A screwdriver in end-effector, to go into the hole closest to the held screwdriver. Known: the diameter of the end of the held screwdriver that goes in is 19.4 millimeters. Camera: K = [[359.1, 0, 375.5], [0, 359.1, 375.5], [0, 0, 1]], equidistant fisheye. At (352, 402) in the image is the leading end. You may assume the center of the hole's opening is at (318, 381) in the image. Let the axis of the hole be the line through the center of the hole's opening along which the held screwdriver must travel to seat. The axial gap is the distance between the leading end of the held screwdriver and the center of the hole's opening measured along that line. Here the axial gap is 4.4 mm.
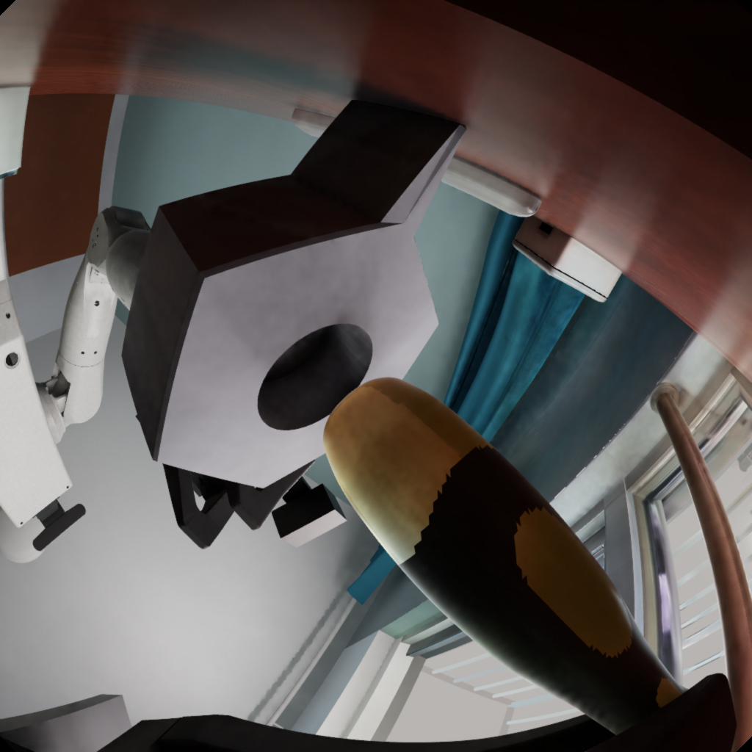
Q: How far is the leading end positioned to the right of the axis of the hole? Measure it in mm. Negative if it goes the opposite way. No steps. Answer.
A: 2
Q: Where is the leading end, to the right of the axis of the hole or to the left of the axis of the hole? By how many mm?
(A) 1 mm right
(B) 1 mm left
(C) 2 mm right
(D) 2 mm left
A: C
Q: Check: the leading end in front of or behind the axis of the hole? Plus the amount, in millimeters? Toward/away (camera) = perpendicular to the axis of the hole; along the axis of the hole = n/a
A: 4 mm behind
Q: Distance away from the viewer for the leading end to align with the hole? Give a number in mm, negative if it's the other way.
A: -4
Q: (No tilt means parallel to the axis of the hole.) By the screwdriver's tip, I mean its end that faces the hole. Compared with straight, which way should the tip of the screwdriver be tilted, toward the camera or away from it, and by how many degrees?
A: Away from the camera, 6°
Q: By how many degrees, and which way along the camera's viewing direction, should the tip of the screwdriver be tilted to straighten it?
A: 6° away from the camera
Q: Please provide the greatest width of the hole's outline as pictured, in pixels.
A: 136
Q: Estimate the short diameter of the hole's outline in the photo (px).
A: 77
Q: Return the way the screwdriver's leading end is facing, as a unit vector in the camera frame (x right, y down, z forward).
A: [-0.64, -0.67, 0.38]
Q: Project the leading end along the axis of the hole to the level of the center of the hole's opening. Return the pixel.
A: (336, 383)
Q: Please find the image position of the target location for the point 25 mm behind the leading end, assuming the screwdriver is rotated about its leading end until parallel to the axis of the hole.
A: (470, 529)
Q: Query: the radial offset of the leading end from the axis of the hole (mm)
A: 4
